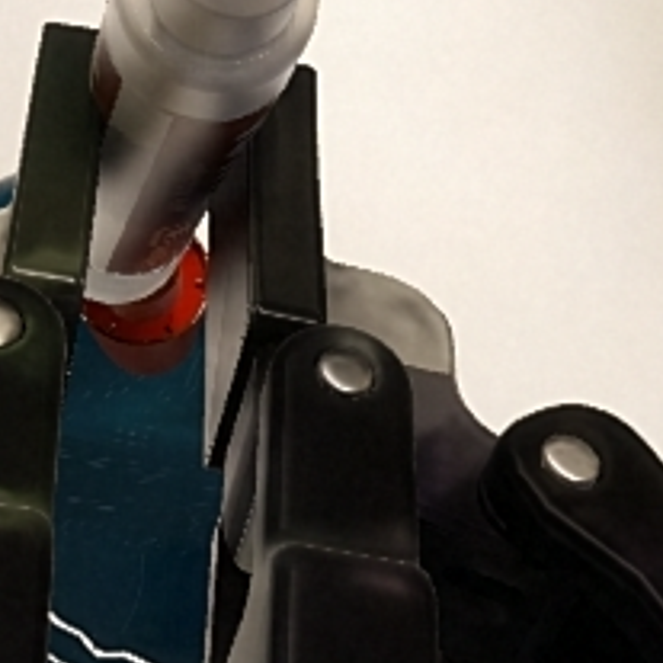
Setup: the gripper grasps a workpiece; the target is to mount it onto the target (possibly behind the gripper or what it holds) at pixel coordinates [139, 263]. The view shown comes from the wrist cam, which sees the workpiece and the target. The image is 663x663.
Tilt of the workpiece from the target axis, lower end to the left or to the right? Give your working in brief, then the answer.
Lower end at x=113, y=235
50 mm back along its center line: x=160, y=127
If it were straight, that would be at x=87, y=68
The difference has a component of 63.9 px to the right
At about 9.54 px/mm, that's 63.9 / 9.54 = 6.7 mm
Its rear end leans asin(6.7 / 50) = 8° that way, so its lower end points to the left
Final answer: Left

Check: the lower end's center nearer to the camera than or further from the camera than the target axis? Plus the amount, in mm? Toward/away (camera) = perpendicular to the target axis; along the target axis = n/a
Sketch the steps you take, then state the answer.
Lower end at x=113, y=235, target at x=139, y=263
Gap along the axis ≈ 2.1 mm
Pushed straight on, it lands at x=114, y=241
Its miss has a component of 25.5 px further from the camera
Scale that way ≈ 7.15 px/mm
Offset = 25.5 / 7.15 = 3.6 mm
Final answer: 3.6 mm further

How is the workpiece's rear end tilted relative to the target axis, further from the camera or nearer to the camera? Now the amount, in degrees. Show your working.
Lower end at x=113, y=235
50 mm back along its center line: x=160, y=127
If it were straight, that would be at x=87, y=68
The difference has a component of 64.4 px nearer to the camera
At about 8.65 px/mm, that's 64.4 / 8.65 = 7.4 mm
Its rear end leans asin(7.4 / 50) = 9° that way, so its lower end points further from the camera
Final answer: 9° nearer
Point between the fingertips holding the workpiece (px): x=161, y=118
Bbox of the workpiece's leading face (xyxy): [44, 168, 182, 304]
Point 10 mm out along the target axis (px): x=136, y=236
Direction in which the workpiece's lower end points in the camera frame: [-0.10, 0.25, 0.96]
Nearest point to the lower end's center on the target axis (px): x=138, y=258
